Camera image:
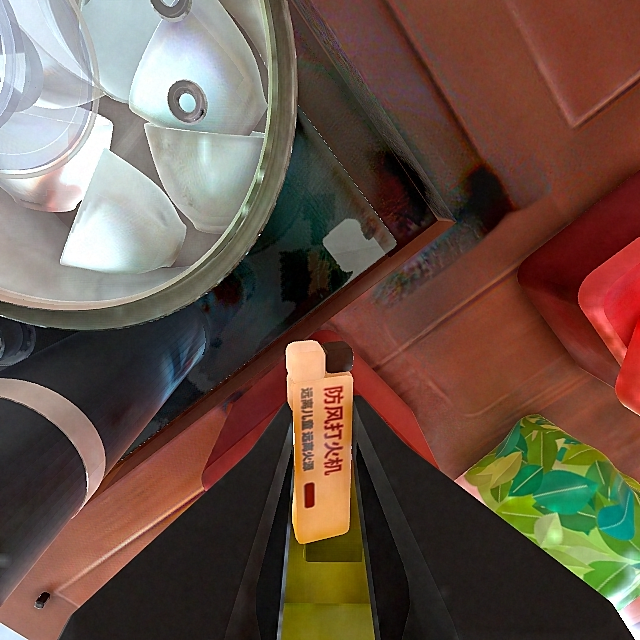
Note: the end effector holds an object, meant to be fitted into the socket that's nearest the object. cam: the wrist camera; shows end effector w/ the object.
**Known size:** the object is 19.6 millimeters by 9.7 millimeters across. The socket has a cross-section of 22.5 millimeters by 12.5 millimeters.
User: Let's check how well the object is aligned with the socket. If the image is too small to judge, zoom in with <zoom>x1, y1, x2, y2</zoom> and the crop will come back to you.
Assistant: <zoom>210, 360, 490, 640</zoom>
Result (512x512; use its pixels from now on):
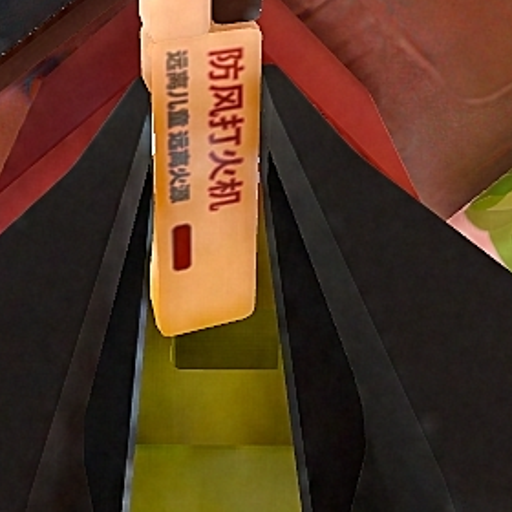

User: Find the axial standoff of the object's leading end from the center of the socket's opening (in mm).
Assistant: 1.2

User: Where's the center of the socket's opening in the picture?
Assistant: (229, 337)

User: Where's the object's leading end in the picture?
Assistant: (202, 309)

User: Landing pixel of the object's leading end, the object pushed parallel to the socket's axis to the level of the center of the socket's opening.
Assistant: (202, 313)

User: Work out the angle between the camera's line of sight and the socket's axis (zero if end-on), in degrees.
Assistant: 39

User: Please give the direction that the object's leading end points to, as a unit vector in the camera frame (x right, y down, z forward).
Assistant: [0.01, 0.95, 0.30]

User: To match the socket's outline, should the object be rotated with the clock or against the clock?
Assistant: with

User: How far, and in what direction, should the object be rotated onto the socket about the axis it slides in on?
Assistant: 15 degrees clockwise

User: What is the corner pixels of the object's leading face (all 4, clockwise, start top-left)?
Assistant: (151, 299), (239, 279), (255, 319), (161, 342)

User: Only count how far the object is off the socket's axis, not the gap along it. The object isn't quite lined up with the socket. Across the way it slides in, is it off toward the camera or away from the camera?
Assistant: away

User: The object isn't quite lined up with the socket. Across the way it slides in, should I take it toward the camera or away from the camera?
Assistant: toward

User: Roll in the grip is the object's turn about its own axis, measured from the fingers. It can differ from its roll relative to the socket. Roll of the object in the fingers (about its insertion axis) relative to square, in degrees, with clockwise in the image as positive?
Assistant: -14°

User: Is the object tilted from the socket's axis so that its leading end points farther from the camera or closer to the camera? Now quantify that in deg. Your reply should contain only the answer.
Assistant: 0 degrees
